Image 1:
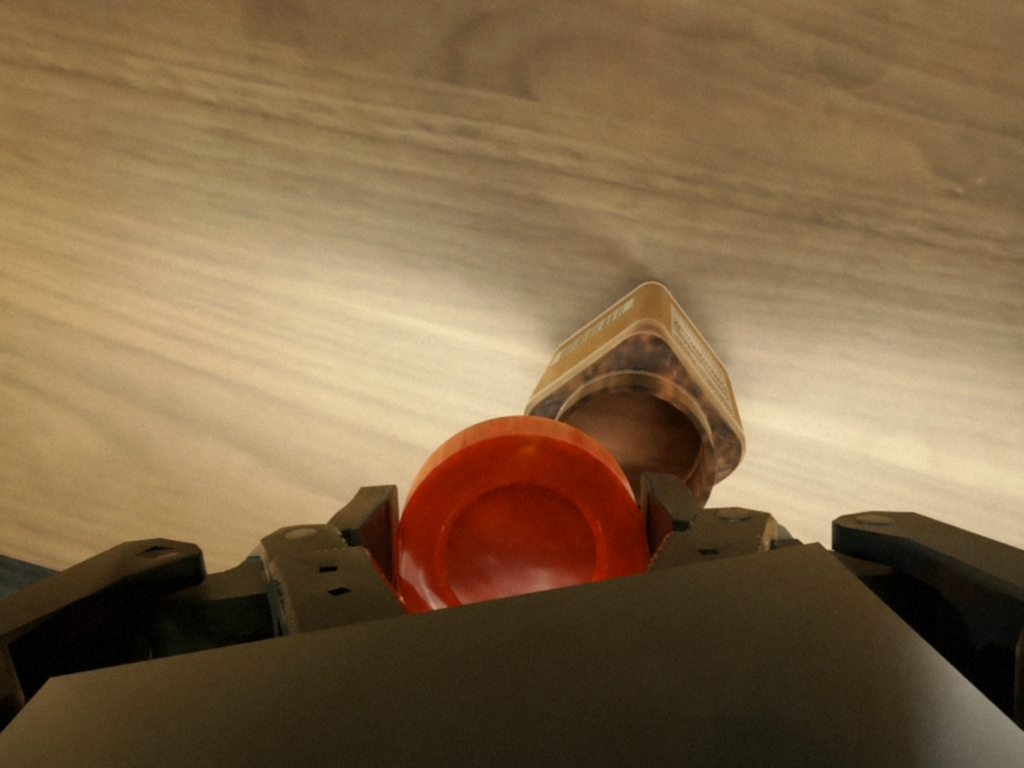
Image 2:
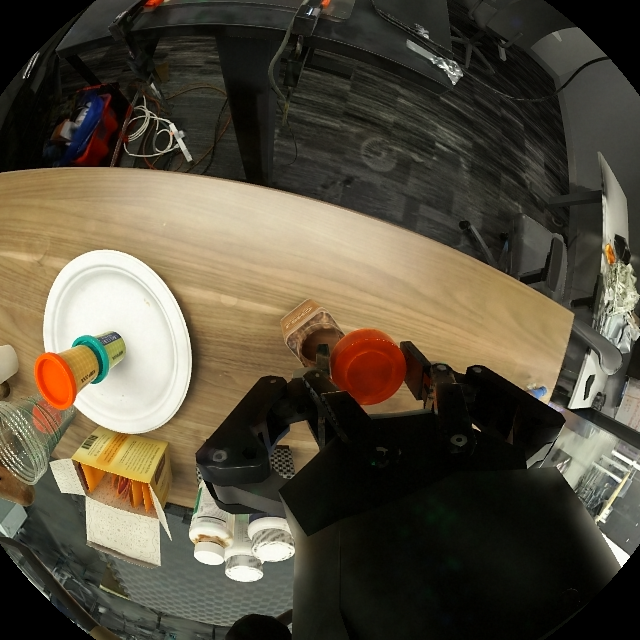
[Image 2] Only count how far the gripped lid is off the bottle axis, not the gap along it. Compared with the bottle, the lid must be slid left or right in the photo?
Left
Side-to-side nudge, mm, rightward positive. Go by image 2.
-18.7 mm
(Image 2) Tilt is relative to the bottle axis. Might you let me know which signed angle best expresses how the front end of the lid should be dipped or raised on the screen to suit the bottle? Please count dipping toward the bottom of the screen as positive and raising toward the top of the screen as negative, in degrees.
+5°
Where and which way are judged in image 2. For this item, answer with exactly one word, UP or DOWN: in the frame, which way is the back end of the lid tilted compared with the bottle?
DOWN
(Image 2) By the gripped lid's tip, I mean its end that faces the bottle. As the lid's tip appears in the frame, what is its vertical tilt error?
Tip tilted up
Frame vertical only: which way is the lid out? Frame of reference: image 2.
Toward the top
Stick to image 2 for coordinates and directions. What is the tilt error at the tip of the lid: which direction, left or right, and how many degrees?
Right, 10°
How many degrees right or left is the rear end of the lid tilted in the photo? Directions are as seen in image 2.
10° left.
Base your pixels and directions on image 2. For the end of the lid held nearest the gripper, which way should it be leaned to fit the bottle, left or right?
right
